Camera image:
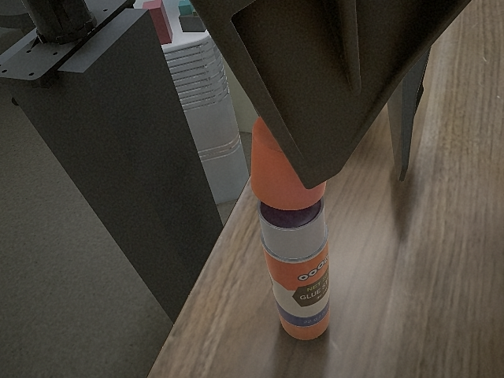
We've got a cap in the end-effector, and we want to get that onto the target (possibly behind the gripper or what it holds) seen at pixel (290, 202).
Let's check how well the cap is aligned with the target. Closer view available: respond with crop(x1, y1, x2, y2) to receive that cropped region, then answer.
crop(230, 150, 340, 260)
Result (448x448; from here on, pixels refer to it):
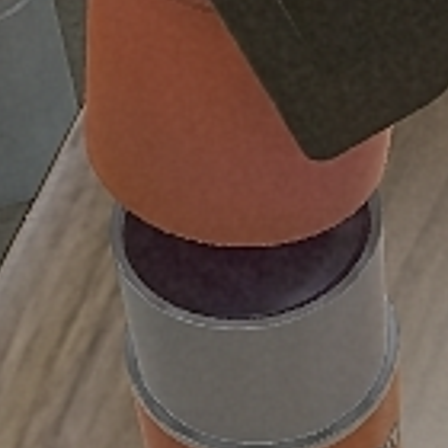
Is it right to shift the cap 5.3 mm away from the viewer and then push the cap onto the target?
Not yet. That move goes the wrong way. Tilt the cap's tail end 9° to the left and 3° toward the viewer, pivoting on its bottom. Shift the cap 5.3 mm toward the viewer. Then push it straight on.
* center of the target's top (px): [244, 216]
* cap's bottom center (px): [234, 135]
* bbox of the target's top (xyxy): [109, 114, 383, 328]
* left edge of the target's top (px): [108, 233]
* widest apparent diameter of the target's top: 274 px
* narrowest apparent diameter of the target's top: 211 px
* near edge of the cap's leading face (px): [251, 248]
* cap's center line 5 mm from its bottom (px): [239, 94]
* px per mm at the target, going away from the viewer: 8.6
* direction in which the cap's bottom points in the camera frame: [-0.01, 0.71, 0.71]
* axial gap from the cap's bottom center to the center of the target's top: 5.0 mm
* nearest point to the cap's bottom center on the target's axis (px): [239, 180]
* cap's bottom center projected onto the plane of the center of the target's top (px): [239, 172]
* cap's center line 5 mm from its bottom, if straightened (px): [230, 97]
